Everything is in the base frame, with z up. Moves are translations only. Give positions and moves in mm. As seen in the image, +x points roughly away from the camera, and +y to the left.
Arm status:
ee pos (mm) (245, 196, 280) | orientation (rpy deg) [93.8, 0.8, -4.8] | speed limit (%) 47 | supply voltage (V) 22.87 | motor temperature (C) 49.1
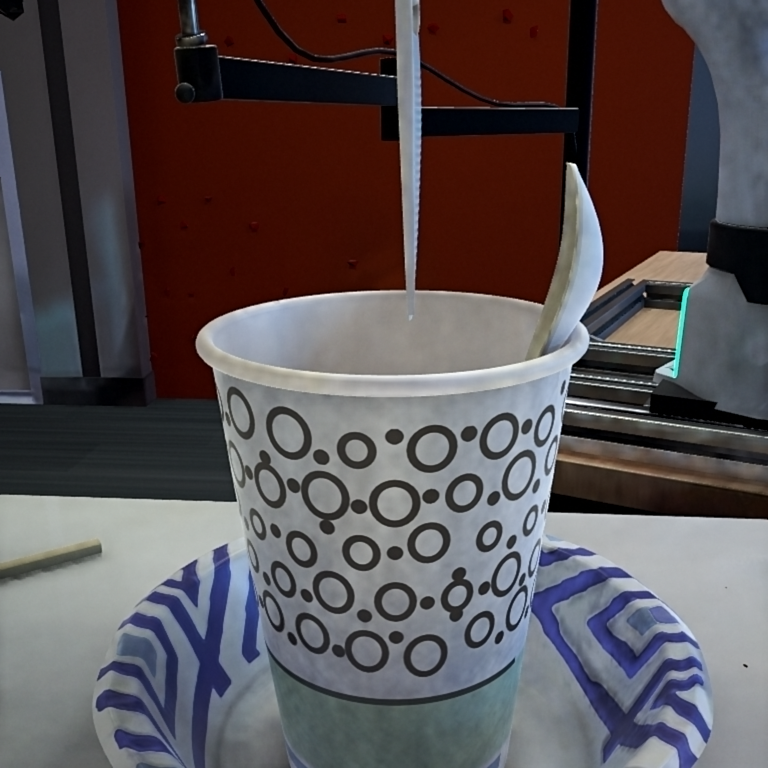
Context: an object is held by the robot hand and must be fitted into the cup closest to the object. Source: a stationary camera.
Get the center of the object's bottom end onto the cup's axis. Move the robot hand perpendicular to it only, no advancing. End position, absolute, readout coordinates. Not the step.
(245, 201, 280)
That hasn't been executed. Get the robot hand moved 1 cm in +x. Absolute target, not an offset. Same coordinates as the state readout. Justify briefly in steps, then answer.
Now at (245, 196, 280)
Move by (10, 0, 0)
x: 245 + 10 = 255
y: 196 + 0 = 196
z: 280 + 0 = 280
=> (255, 196, 280)
